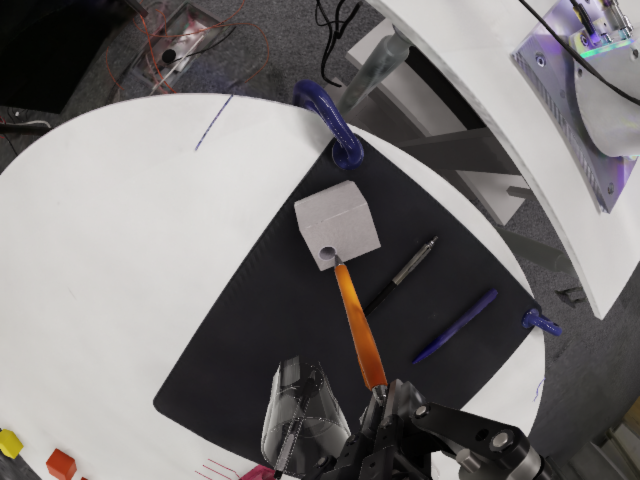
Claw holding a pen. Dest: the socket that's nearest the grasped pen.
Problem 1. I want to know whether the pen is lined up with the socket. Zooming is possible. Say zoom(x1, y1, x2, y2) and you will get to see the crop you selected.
zoom(290, 200, 390, 300)
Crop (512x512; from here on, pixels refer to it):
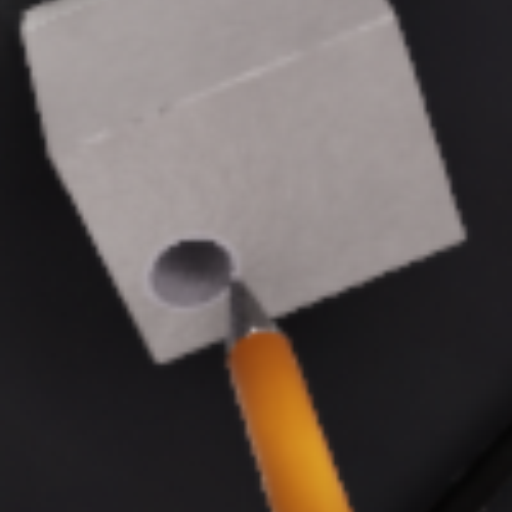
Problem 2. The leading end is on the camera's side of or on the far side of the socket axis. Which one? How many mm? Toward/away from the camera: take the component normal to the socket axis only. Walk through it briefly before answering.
Leading end at (235, 283), socket at (191, 273)
Gap along the axis ≈ 0.9 mm
Pushed straight in, it lands at (234, 280)
Its miss has a component of 20.1 px away from the camera
Scale that way ≈ 4.82 px/mm
Offset = 20.1 / 4.82 = 4.2 mm
Answer: Far side, 4.2 mm
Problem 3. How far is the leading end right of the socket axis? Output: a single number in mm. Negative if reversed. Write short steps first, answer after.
Leading end at (235, 283), socket at (191, 273)
Gap along the axis ≈ 0.9 mm
Pushed straight in, it lands at (234, 280)
Its miss has a component of 38.2 px right
Scale that way ≈ 6.31 px/mm
Offset = 38.2 / 6.31 = 6.1 mm
Answer: 6.1
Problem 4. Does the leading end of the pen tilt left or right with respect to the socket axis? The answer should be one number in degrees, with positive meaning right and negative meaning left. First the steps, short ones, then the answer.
Leading end at (235, 283)
50 mm back along its center line: (308, 506)
If it were straight, that would be at (314, 510)
The difference has a component of 5.1 px left
At about 7.39 px/mm, that's 5.1 / 7.39 = 0.7 mm
Its tail end leans asin(0.7 / 50) = 1° that way, so its leading end points right
Answer: 1
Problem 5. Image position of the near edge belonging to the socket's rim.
(180, 241)
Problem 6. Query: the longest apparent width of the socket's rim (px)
86 px
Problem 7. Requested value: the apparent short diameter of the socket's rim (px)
65 px
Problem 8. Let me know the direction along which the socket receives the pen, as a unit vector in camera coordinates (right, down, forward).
[-0.18, -0.58, 0.80]
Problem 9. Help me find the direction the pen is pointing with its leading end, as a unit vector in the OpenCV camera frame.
[-0.16, -0.57, 0.81]
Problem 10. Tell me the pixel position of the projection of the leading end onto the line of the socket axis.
(192, 276)
